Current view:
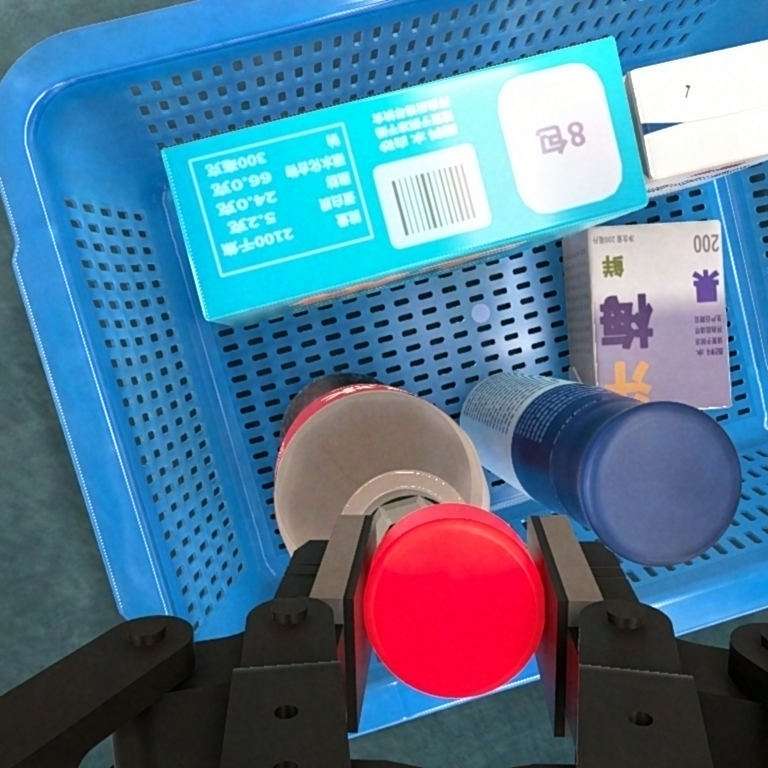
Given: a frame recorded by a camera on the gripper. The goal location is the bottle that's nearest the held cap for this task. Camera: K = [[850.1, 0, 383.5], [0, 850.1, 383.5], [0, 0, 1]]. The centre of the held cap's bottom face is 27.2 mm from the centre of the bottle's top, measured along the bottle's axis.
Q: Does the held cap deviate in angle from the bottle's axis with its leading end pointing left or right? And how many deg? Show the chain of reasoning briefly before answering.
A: Leading end at (451, 582)
10 mm back along its center line: (453, 599)
If it were straight, that would be at (462, 600)
The difference has a component of 9.5 px left
At about 5.89 px/mm, that's 9.5 / 5.89 = 1.6 mm
Its rear end leans asin(1.6 / 10) = 9° that way, so its leading end points right
Final answer: right, 9°

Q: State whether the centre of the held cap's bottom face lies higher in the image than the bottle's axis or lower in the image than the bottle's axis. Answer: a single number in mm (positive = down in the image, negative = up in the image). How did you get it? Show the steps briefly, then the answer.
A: Leading end at (451, 582), bottle at (420, 563)
Gap along the axis ≈ 27.2 mm
Pushed straight on, it lands at (425, 544)
Its miss has a component of 18.6 px up in the image
Scale that way ≈ 4.68 px/mm
Offset = 18.6 / 4.68 = 4.0 mm
Final answer: -4.0

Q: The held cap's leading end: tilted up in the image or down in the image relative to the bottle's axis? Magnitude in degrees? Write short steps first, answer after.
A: Leading end at (451, 582)
10 mm back along its center line: (453, 599)
If it were straight, that would be at (462, 600)
The difference has a component of 1.2 px up in the image
At about 5.89 px/mm, that's 1.2 / 5.89 = 0.2 mm
Its rear end leans asin(0.2 / 10) = 1° that way, so its leading end points down in the image
Final answer: down, 1°

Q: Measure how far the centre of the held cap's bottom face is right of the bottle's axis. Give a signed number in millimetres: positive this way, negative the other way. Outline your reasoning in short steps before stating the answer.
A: Leading end at (451, 582), bottle at (420, 563)
Gap along the axis ≈ 27.2 mm
Pushed straight on, it lands at (425, 544)
Its miss has a component of 5.0 px right
Scale that way ≈ 4.7 px/mm
Offset = 5.0 / 4.7 = 1.1 mm
Final answer: 1.1
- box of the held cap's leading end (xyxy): [369, 501, 533, 663]
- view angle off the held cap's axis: 16°
